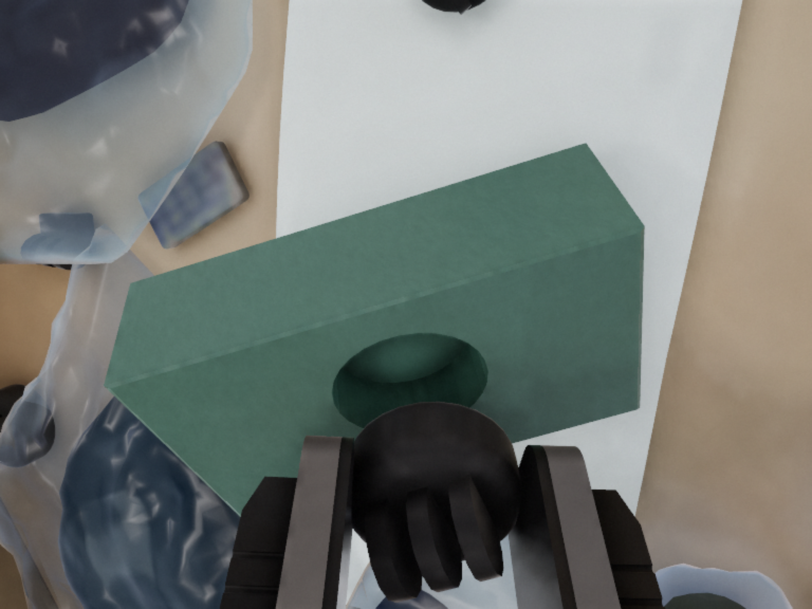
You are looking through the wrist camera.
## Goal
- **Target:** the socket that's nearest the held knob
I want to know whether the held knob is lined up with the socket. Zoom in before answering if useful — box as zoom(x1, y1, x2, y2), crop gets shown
zoom(270, 219, 660, 609)
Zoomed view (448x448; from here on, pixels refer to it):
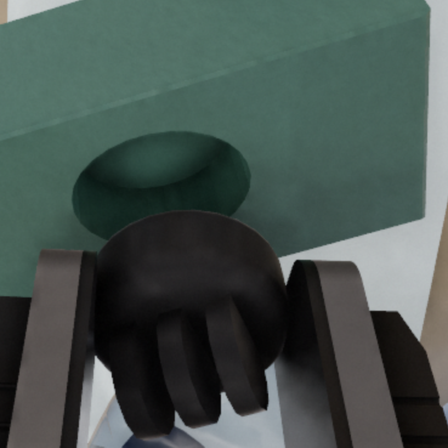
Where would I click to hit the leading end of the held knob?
[185, 281]
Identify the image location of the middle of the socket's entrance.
[162, 193]
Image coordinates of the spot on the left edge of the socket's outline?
[73, 211]
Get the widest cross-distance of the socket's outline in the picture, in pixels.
181 px
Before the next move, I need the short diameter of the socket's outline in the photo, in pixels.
112 px
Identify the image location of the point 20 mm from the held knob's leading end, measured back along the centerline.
[192, 409]
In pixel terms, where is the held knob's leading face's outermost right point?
[282, 270]
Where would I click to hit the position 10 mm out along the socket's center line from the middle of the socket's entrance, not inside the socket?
[172, 248]
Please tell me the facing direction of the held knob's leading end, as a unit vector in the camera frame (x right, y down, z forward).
[0.00, -0.52, 0.86]
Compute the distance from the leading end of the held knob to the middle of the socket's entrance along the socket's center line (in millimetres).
15 mm
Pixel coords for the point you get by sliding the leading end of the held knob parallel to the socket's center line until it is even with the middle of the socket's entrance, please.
[169, 198]
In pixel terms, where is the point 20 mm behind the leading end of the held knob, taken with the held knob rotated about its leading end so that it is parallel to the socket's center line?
[214, 427]
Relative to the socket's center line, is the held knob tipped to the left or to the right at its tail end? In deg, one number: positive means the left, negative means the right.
6
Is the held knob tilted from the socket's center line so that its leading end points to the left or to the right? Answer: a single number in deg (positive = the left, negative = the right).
-6
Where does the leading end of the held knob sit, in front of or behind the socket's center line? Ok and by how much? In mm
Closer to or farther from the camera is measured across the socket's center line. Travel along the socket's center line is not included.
behind, 1 mm
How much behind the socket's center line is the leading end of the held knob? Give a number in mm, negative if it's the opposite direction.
1
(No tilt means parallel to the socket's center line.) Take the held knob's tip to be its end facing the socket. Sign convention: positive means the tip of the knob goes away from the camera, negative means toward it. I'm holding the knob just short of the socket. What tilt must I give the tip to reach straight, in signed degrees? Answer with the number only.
-14
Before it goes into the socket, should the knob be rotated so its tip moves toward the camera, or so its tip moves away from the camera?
It should be rotated so its tip moves toward the camera.
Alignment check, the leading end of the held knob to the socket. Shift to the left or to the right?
left
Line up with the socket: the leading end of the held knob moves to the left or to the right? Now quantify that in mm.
left, 1 mm
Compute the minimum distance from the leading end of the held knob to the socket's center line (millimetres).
2 mm
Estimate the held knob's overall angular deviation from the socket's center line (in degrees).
15 degrees
